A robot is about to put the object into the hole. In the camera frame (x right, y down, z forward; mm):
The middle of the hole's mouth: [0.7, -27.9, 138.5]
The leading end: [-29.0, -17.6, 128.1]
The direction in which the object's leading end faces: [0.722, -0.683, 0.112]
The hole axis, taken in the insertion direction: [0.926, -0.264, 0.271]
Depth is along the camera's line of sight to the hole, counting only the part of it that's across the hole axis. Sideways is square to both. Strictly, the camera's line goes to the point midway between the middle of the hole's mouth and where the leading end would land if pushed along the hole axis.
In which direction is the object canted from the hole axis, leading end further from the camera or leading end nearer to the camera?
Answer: nearer
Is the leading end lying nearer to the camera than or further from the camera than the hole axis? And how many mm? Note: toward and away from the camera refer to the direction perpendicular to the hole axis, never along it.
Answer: 1.8 mm nearer
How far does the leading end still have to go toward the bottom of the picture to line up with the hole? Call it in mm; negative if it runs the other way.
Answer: -1.4
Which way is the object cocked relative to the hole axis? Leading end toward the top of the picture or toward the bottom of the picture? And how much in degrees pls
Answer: 28 deg up
